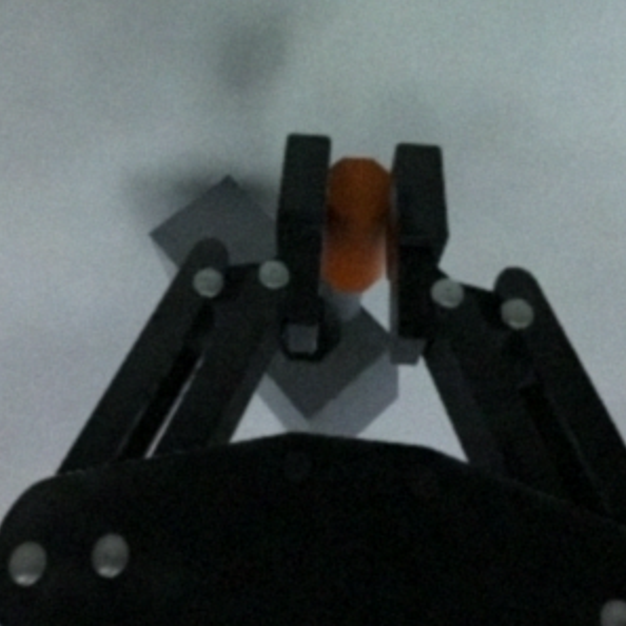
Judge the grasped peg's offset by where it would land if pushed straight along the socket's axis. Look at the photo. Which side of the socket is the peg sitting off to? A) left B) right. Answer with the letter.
B

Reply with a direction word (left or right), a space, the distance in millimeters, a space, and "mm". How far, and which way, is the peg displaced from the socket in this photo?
right 9 mm

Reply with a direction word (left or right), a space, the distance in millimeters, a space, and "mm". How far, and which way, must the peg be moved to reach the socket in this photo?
left 9 mm

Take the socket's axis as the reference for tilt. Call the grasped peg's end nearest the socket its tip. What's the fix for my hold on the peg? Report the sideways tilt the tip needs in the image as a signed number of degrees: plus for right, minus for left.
5°
